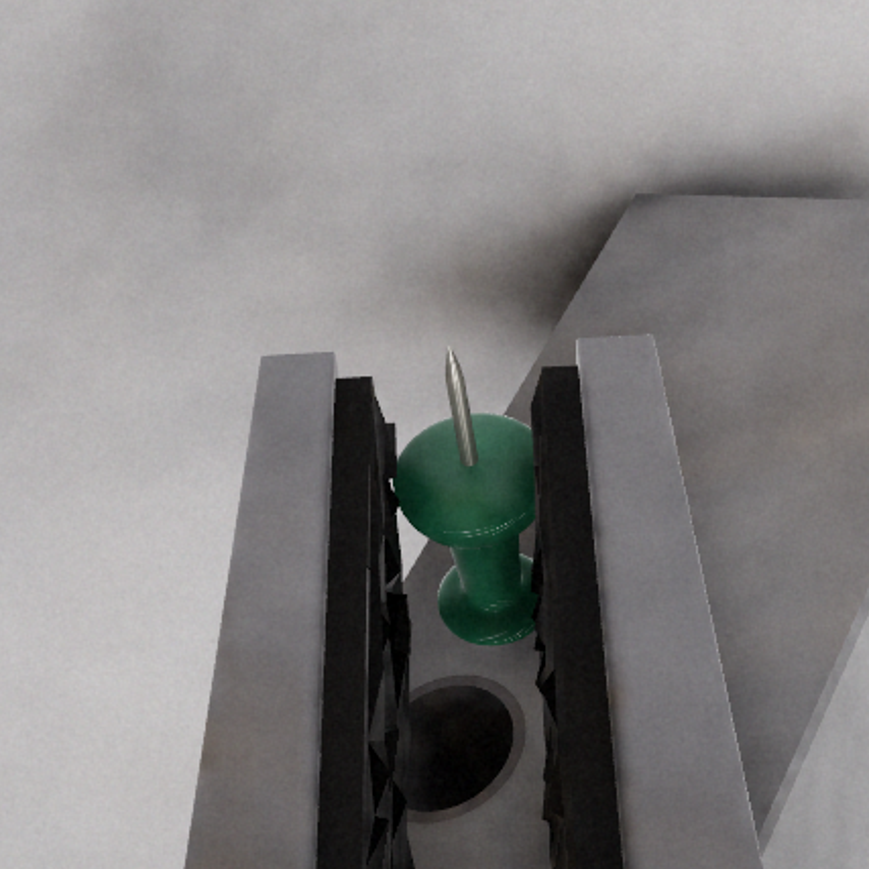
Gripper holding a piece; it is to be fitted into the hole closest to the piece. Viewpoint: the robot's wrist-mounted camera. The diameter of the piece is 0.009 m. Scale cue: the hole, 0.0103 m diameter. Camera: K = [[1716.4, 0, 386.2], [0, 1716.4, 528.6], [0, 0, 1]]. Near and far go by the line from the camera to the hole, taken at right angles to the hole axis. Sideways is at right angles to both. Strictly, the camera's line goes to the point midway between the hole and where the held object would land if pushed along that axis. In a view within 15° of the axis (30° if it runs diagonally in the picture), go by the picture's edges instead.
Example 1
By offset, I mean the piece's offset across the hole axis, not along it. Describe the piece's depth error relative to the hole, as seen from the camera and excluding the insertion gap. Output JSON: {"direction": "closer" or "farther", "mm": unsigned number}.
{"direction": "closer", "mm": 5}

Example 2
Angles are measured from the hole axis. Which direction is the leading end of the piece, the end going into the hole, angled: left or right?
left

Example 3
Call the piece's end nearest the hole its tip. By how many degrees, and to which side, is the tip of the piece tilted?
11° to the left

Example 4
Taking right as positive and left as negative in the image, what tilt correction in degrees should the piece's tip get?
11°

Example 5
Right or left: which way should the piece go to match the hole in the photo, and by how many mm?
Left, 8 mm

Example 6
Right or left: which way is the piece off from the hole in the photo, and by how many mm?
Right, 8 mm

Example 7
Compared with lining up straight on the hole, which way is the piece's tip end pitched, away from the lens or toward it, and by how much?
Away from the lens, 9°

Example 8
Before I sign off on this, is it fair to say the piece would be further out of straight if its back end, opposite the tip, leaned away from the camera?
No

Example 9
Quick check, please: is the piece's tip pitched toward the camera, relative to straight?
No
